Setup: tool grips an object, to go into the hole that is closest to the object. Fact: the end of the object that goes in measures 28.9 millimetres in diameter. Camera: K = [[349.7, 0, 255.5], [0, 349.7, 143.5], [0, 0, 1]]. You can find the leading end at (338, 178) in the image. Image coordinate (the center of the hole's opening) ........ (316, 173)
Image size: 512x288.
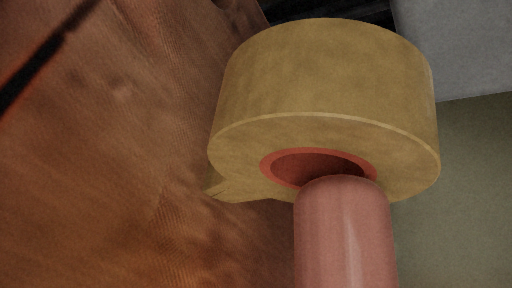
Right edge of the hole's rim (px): (364, 176)
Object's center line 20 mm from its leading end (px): (342, 242)
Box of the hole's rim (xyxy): [269, 152, 364, 189]
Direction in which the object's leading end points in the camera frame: [0.02, -0.93, 0.35]
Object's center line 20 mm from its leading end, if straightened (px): (335, 240)
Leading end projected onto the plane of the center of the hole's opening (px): (338, 171)

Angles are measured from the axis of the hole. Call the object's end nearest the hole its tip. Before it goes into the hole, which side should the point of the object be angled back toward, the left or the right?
It should be angled back toward the right.

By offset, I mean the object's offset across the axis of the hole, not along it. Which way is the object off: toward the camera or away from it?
Toward the camera, 2.7 mm.

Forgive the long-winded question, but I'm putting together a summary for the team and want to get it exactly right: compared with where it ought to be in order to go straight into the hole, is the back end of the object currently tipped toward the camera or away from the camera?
Away

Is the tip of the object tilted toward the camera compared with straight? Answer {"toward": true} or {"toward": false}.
{"toward": true}
